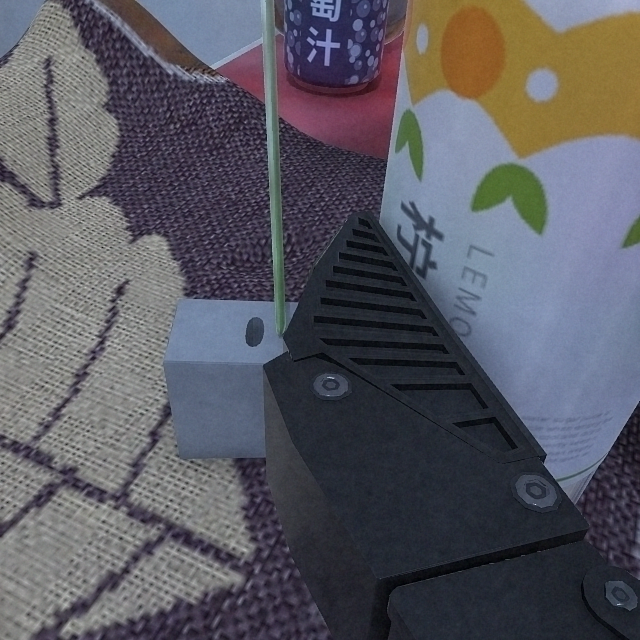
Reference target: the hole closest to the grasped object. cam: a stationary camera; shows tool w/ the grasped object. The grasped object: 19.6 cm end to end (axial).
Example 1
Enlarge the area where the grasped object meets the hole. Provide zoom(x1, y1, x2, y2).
zoom(210, 230, 370, 390)
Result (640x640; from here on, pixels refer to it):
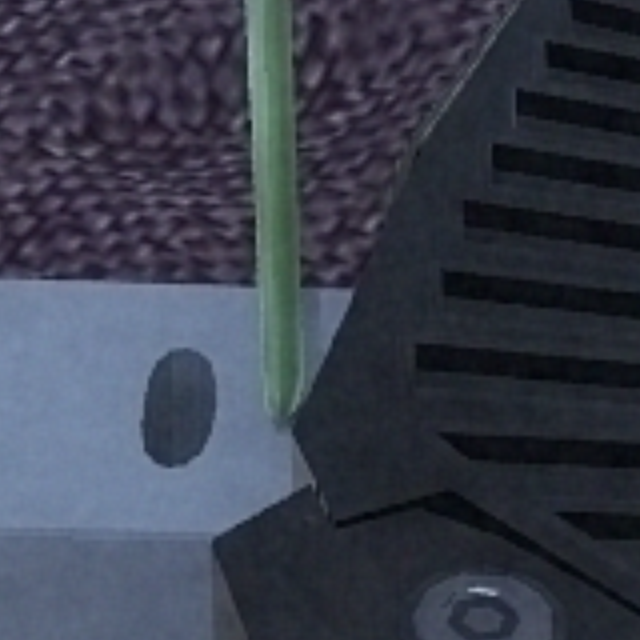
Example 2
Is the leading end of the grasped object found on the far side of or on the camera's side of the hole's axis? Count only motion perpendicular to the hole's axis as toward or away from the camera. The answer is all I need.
Far side
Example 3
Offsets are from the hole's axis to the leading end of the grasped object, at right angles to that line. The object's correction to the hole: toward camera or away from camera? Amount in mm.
Toward camera, 1 mm.
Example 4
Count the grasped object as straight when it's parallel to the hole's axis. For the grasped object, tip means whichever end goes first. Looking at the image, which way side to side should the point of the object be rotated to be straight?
Left
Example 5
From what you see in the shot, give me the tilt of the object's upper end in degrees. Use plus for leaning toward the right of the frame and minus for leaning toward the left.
-2.5°
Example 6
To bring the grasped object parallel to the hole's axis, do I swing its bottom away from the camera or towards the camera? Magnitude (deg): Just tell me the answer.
11.0° away
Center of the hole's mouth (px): (180,406)
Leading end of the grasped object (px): (284,383)
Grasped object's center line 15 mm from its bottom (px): (275,171)
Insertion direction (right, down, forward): [-0.06, 0.74, 0.67]
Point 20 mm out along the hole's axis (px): (174,152)
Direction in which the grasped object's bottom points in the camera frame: [0.00, 0.85, 0.52]
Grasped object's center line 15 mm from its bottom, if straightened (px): (287,197)
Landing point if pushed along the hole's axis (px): (284,393)
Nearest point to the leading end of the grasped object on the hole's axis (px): (179,396)
